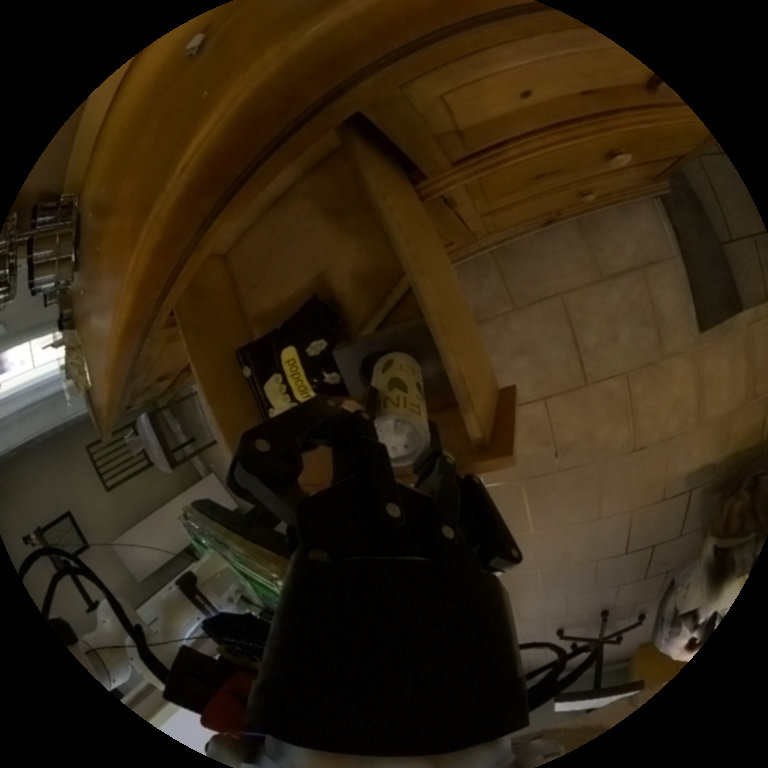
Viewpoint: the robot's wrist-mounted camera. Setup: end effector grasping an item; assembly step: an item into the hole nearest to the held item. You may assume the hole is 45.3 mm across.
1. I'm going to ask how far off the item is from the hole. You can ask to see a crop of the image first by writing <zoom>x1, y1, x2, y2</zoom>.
<zoom>300, 290, 490, 480</zoom>
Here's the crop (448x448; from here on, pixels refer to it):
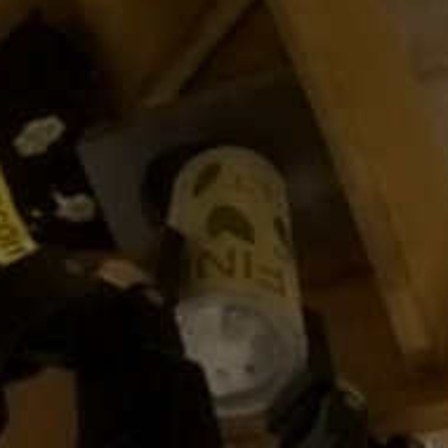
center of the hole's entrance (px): (197, 198)
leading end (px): (229, 196)
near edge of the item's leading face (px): (237, 145)
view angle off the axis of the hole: 24°
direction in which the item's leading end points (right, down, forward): [0.05, -0.48, 0.88]
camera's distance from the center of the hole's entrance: 25.5 cm
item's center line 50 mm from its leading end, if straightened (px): (223, 263)
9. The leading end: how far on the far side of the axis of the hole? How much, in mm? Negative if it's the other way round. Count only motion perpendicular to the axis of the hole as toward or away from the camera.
-6.9
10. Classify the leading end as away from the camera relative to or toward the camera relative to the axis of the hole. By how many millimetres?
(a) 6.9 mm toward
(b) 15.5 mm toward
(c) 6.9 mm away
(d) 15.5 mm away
a
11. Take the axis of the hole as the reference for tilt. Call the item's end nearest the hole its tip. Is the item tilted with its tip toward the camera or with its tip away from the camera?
It's tilted 2° with its tip toward the camera.
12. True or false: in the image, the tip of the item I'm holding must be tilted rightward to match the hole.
True
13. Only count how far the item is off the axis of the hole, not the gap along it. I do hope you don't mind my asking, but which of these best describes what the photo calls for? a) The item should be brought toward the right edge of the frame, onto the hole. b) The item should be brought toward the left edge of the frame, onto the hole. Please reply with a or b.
b
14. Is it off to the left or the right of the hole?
right
